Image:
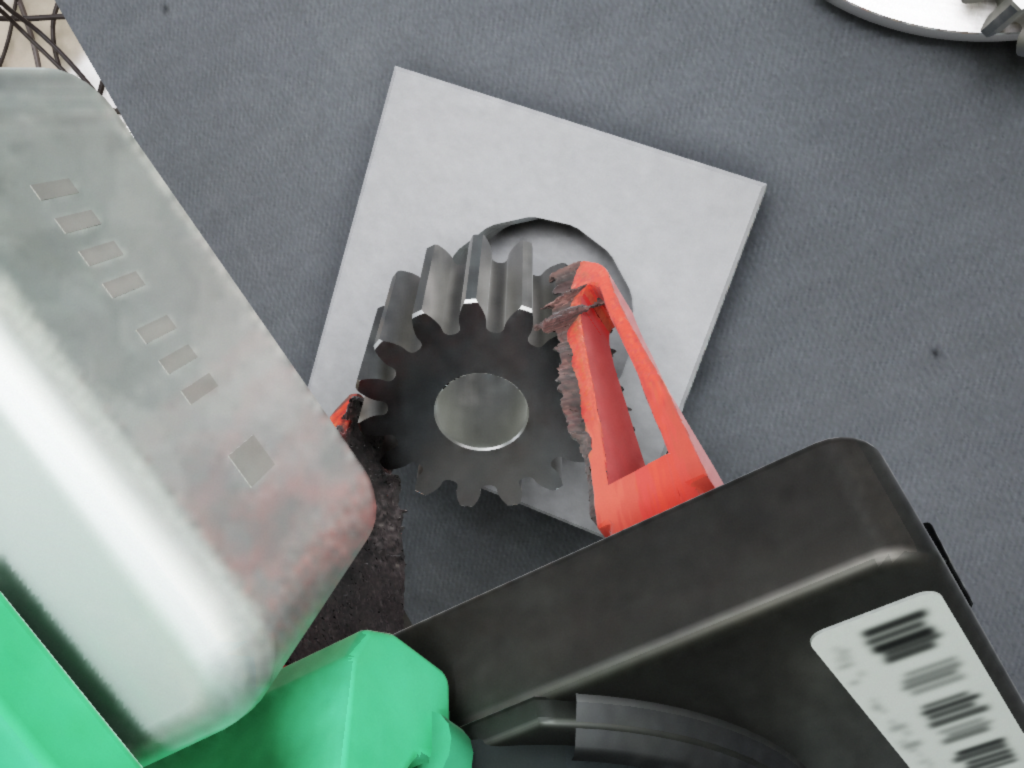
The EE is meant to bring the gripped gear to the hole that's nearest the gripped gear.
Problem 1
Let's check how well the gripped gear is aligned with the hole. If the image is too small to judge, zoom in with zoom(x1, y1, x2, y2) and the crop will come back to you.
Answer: zoom(380, 50, 830, 500)
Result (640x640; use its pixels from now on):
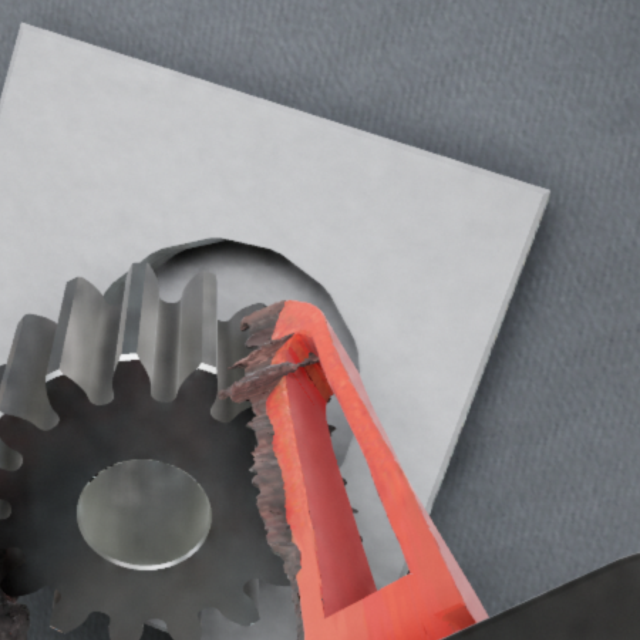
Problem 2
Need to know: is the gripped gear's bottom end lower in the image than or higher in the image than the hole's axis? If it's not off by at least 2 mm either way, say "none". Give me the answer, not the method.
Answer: none
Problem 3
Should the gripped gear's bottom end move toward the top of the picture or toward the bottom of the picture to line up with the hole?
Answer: Down
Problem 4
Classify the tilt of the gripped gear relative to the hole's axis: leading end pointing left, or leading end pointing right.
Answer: Left
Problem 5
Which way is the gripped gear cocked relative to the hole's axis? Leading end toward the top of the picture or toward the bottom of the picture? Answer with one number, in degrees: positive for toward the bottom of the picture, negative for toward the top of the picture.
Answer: -23.8
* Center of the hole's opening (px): [214, 388]
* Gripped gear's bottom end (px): [152, 407]
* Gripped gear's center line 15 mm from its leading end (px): [147, 468]
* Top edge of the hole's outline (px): [214, 237]
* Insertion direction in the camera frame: [0.26, -0.16, 0.95]
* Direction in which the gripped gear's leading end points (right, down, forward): [0.02, -0.55, 0.84]
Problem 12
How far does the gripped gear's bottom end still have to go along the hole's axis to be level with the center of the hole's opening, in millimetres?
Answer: Can't tell exactly when looking along the axis: about 30 to 52 mm. A look from the side would settle it.
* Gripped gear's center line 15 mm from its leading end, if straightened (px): [118, 421]
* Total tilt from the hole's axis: 27.3°
